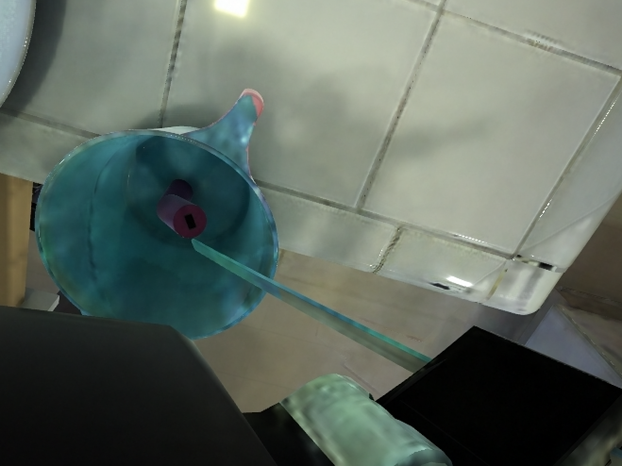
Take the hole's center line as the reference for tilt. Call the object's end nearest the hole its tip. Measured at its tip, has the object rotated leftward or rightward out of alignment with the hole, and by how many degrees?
Leftward, 6°
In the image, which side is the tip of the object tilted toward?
Left
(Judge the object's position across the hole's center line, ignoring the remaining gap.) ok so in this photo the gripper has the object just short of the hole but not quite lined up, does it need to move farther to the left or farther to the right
farther to the right
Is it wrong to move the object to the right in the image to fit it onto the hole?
No
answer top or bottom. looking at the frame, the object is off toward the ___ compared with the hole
bottom
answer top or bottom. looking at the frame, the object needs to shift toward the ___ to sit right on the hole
top
